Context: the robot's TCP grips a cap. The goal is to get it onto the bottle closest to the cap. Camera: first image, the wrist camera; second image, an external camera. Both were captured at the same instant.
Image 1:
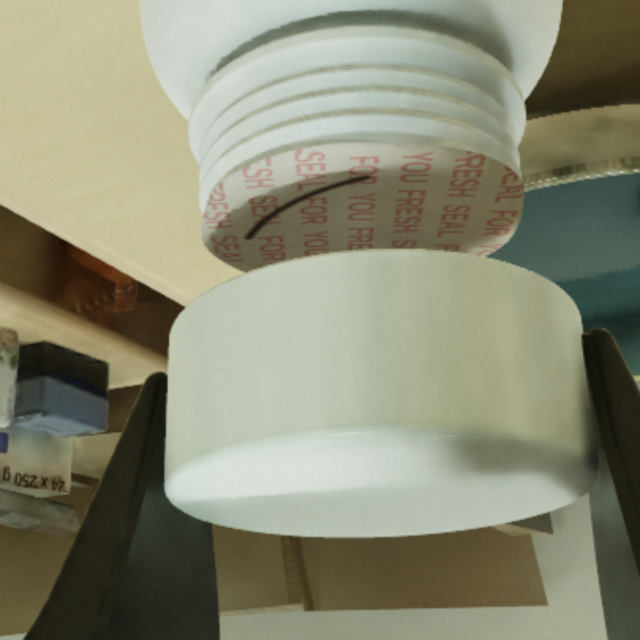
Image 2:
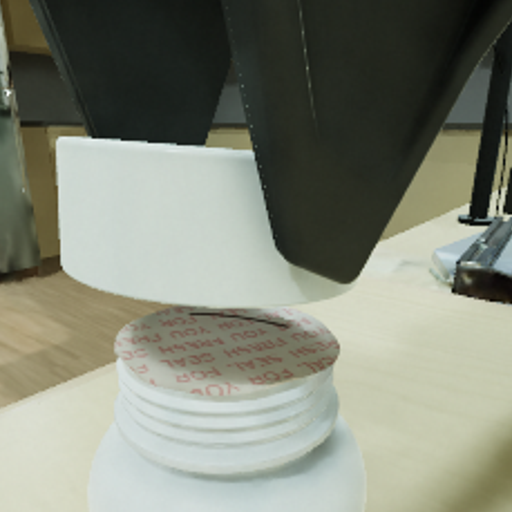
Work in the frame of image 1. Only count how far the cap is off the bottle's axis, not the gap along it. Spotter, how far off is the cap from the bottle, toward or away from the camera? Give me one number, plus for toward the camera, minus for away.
-1.7 mm
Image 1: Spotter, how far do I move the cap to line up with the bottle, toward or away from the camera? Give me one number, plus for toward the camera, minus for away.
+1.7 mm
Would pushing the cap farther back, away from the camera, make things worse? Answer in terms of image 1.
Yes
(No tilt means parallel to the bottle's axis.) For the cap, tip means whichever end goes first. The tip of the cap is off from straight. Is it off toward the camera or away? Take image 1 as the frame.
away
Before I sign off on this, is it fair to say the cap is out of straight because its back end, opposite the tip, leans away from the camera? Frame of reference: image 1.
No
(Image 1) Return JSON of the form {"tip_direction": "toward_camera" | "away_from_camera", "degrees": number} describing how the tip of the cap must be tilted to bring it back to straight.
{"tip_direction": "toward_camera", "degrees": 5}
